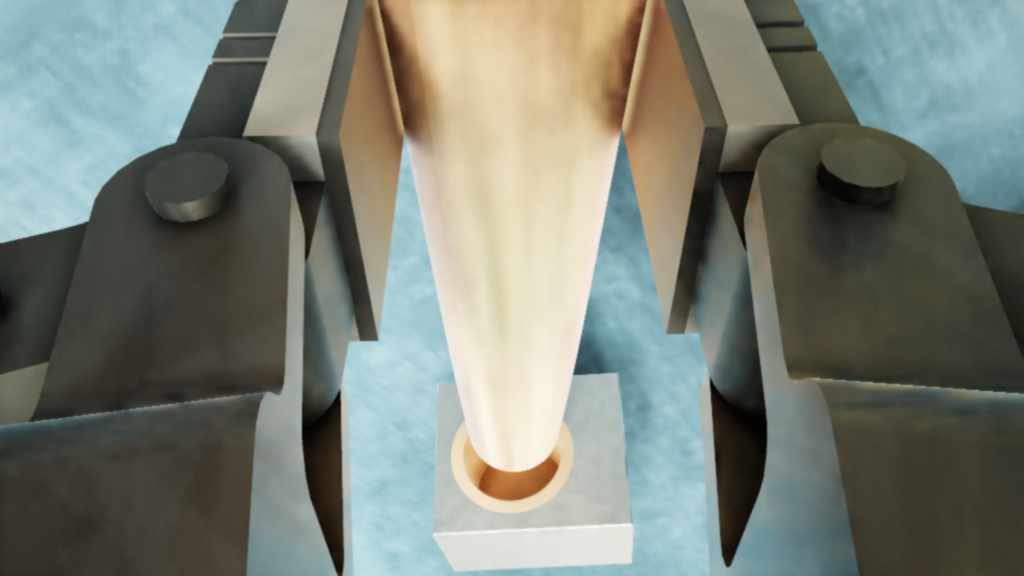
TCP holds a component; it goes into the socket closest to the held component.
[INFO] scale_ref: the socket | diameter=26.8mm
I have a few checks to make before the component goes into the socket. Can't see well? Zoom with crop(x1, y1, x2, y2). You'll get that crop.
crop(350, 196, 730, 576)
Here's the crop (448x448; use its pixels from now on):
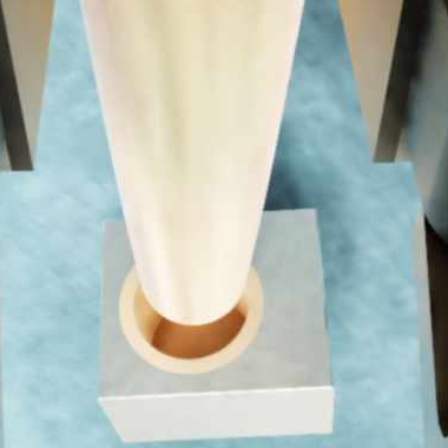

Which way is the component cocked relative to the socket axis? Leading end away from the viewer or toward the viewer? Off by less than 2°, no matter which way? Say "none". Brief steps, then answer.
If it were straight, the component would be seen about 24° from end-on
It's seen about 15° from end-on
Its rear end leans 24 - 15 = 9° toward the viewer, so its leading end points away from the viewer
Answer: Away

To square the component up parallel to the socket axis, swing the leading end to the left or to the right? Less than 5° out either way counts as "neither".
neither

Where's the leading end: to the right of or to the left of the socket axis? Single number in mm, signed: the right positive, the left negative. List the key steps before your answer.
Leading end at (193, 273), socket at (190, 302)
Gap along the axis ≈ 15.5 mm
Pushed straight in, it lands at (200, 300)
Its miss has a component of 9.7 px to the right
Scale that way ≈ 4.34 px/mm
Offset = 9.7 / 4.34 = 2.2 mm
Answer: 2.2

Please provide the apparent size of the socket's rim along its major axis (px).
116

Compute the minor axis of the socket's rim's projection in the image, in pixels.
108

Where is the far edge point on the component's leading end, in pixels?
(180, 223)

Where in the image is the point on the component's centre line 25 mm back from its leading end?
(193, 239)

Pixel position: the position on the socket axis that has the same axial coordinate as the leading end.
(183, 275)
